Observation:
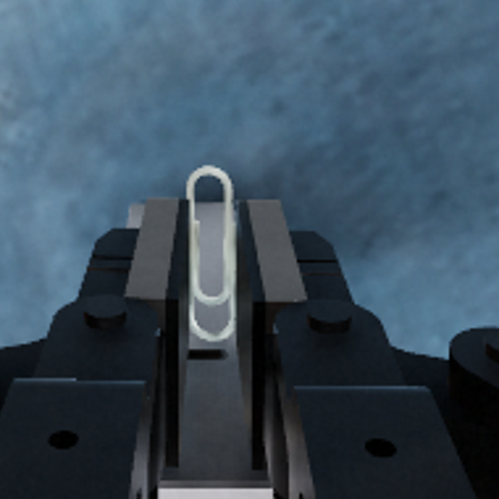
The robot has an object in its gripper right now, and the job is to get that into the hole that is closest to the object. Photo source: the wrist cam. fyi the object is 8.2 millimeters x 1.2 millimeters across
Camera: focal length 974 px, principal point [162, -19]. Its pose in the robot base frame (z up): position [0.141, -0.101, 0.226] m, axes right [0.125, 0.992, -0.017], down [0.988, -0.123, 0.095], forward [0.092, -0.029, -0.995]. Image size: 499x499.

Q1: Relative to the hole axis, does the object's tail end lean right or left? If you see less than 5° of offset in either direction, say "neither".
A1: neither
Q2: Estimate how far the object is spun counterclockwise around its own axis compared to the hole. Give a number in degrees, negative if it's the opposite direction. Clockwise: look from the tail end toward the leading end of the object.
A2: -8
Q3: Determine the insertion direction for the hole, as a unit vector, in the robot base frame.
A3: [0.99, -0.11, 0.00]
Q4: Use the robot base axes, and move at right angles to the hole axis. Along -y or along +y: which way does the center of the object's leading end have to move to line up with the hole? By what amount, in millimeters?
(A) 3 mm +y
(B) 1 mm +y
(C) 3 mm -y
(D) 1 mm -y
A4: C
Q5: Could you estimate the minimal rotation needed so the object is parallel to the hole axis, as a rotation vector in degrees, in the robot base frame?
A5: [0, -1, 1]
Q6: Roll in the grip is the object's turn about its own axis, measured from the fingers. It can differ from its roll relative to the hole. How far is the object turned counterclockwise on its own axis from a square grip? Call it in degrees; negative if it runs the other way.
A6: -6
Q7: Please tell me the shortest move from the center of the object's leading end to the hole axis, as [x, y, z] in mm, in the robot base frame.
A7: [-0.4, -3.3, 0.1]
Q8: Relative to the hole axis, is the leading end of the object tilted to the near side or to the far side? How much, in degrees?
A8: 1° to the far side
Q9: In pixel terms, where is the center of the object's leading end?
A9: [211, 340]
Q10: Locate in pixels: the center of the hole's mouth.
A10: [190, 354]
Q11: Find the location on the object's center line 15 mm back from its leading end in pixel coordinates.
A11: [212, 250]
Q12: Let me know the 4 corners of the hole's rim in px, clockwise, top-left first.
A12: [159, 350], [222, 350], [222, 359], [159, 359]
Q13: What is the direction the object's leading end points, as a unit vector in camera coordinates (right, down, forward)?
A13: [0.00, 0.99, 0.11]
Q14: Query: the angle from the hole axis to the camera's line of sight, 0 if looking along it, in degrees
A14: 64
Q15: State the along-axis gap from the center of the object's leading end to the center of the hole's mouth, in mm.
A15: 2
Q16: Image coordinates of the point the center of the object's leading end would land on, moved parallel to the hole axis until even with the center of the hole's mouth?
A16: [211, 354]
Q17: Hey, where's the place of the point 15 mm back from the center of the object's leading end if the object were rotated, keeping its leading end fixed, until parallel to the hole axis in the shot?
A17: [211, 249]
